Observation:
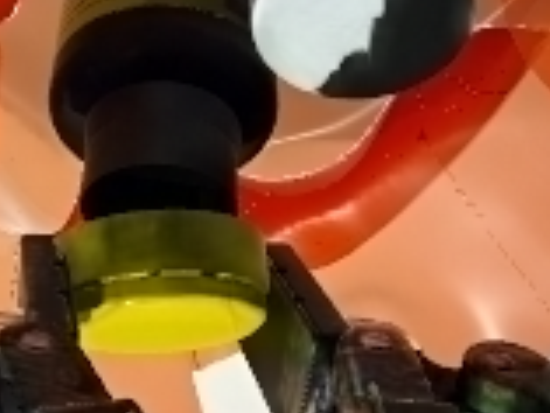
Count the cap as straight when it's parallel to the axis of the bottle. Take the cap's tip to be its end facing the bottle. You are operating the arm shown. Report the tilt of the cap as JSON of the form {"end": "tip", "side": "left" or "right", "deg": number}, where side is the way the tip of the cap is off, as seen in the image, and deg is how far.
{"end": "tip", "side": "left", "deg": 6}

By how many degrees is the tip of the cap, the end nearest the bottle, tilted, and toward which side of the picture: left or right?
6° to the left

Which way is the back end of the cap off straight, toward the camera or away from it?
Away from the camera, by 13°.

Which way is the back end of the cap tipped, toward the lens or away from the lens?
Away from the lens

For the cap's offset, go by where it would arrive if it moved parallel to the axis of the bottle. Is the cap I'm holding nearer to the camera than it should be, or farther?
It's nearer than it should be.

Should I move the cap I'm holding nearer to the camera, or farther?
I should move it farther.

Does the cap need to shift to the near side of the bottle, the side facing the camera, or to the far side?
far
